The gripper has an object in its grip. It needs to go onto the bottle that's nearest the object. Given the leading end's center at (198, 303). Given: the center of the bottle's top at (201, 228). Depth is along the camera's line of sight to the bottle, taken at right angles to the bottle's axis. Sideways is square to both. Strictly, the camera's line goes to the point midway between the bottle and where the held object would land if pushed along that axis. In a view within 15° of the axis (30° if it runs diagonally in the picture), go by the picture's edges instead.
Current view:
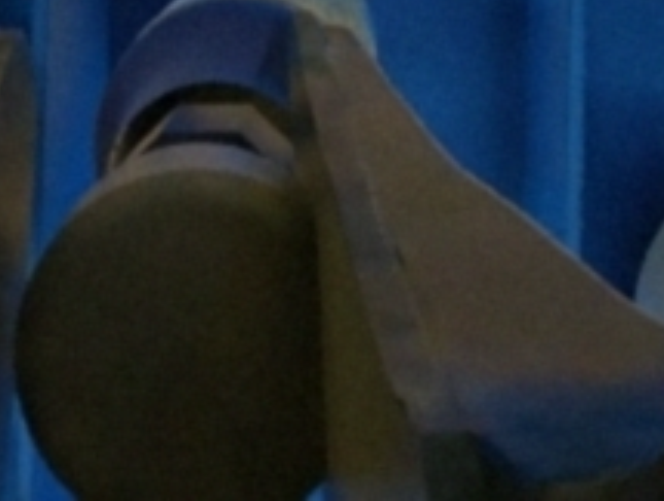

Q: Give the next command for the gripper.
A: Swing the object's tail end 3° left and 7° away from the camera, pivoting on its leading end. Shift the object 2 mm left and 1 mm away from the camera. Then slide it straight on.

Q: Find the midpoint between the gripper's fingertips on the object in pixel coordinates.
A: (186, 12)

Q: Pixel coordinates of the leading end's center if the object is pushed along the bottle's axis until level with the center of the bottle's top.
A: (226, 223)
